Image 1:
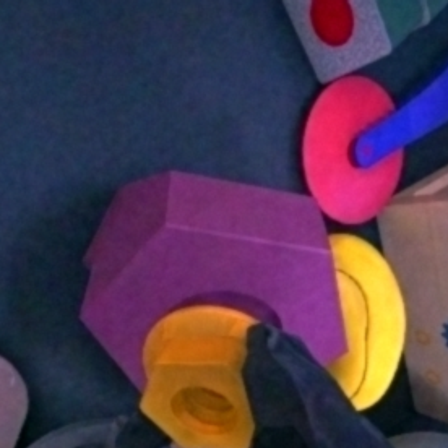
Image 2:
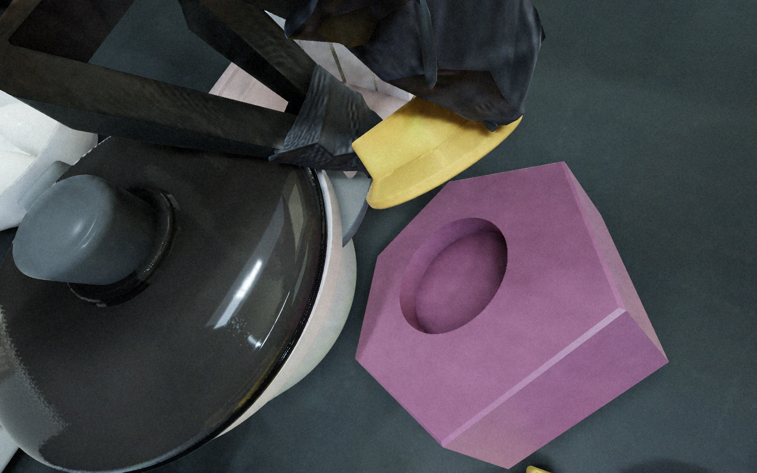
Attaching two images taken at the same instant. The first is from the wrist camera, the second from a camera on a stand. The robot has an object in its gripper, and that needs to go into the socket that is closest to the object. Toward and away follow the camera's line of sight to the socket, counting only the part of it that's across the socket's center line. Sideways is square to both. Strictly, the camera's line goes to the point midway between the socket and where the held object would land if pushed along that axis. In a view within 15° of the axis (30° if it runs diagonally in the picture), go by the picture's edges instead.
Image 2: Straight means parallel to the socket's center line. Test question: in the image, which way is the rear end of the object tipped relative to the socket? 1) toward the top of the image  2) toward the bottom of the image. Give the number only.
1
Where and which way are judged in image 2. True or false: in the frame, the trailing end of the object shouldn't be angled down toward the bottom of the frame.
False
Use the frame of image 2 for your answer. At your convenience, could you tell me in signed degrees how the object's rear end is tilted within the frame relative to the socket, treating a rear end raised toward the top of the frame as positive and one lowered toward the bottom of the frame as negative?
+15.0°
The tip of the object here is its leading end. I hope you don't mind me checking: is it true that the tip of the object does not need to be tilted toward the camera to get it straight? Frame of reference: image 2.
Yes
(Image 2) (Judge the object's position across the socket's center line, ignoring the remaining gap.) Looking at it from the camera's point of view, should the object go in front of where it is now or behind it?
behind
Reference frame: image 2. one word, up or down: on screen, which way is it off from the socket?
up
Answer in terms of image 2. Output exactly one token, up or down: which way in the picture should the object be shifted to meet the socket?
down
